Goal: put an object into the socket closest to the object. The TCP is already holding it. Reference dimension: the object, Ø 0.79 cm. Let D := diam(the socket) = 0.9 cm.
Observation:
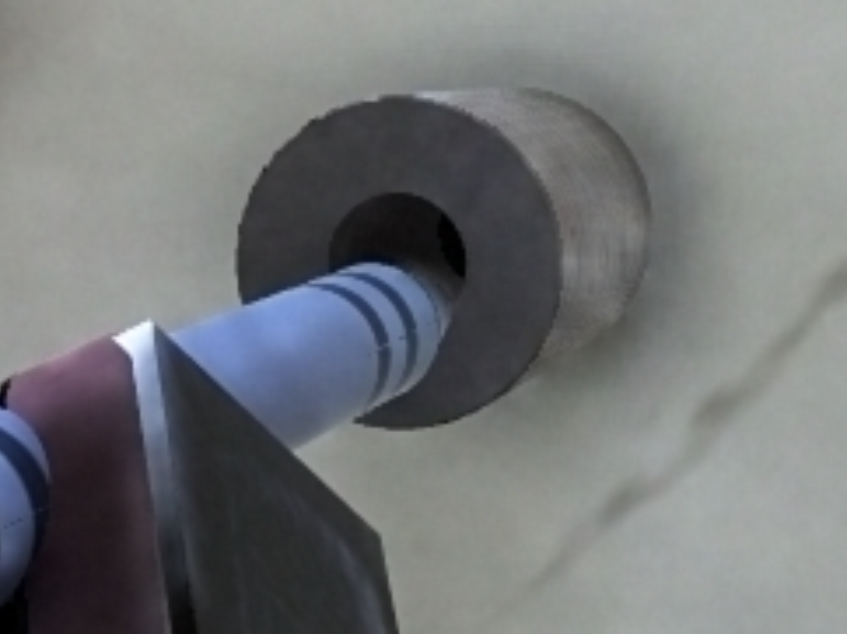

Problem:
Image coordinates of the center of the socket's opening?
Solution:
(396, 263)
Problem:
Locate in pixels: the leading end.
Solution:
(425, 307)
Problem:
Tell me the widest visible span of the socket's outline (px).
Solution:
142
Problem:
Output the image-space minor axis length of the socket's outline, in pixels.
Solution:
137
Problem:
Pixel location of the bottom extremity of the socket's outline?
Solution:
(396, 334)
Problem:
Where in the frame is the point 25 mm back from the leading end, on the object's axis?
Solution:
(311, 359)
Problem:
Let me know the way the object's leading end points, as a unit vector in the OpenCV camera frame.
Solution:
[0.24, -0.04, 0.97]
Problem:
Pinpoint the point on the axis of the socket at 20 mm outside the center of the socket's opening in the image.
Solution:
(328, 284)
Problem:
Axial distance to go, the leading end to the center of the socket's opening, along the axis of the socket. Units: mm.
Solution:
Unclear from nearly end-on: roughly 0 to 16 mm. A side view would settle it.
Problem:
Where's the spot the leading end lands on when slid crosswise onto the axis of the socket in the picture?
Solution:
(374, 270)
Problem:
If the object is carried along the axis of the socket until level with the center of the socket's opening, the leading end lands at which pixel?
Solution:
(447, 299)
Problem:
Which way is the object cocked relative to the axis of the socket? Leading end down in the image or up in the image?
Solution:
Up
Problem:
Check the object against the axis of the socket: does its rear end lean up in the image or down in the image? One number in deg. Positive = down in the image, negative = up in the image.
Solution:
2
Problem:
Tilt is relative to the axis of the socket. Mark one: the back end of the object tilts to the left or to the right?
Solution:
left
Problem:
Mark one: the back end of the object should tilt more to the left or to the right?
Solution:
right
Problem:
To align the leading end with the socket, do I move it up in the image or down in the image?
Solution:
Up
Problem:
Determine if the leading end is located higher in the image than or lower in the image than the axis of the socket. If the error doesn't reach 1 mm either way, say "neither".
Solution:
Lower
